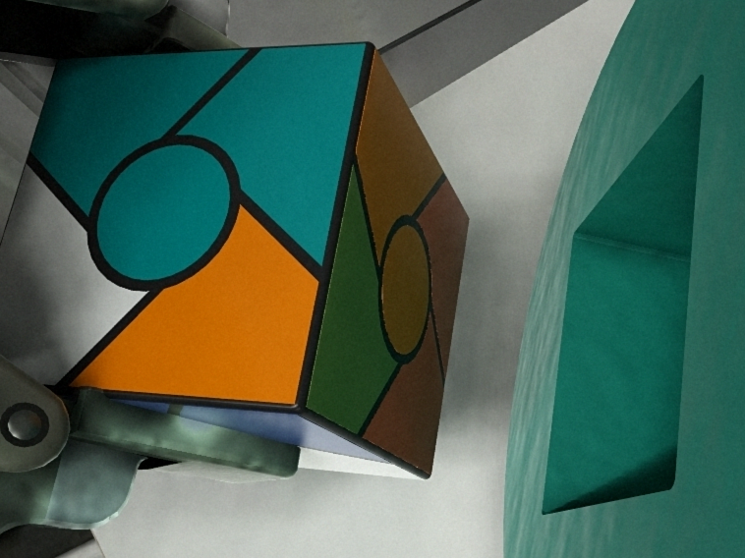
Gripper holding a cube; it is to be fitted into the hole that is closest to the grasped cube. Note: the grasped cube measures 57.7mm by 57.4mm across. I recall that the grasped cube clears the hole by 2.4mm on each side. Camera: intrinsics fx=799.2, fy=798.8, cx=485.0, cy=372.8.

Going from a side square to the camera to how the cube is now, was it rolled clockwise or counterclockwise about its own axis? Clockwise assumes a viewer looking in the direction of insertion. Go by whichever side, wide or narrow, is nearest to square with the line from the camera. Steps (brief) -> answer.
Across its leading end, its midline runs from (380, 454) to (431, 142)
Square to the camera, that would run from (403, 454) to (411, 118)
So it's rolled about 21° counterclockwise
So: counterclockwise

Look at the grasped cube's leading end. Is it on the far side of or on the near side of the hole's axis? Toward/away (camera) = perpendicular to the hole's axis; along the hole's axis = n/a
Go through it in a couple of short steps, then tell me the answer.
Leading end at (407, 290), hole at (610, 327)
Gap along the axis ≈ 35.8 mm
Pushed straight in, it lands at (603, 329)
Its miss has a component of 6.5 px to the far side
Scale that way ≈ 1.72 px/mm
Offset = 6.5 / 1.72 = 3.8 mm
So: far side

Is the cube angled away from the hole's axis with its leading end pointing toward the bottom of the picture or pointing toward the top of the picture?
up

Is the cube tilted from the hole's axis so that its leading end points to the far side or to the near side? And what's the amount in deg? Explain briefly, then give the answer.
If it were straight, the cube would be seen about 87° from end-on
It's seen about 111° from end-on
Its rear end leans 111 - 87 = 24° to the far side, so its leading end points to the near side
So: near side, 24 degrees

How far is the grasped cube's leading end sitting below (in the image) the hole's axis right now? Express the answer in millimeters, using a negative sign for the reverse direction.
0.6
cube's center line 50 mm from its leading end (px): (159, 281)
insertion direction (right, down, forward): [0.97, 0.18, 0.17]
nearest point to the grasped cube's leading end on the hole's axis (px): (409, 287)
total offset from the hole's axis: 3.8 mm
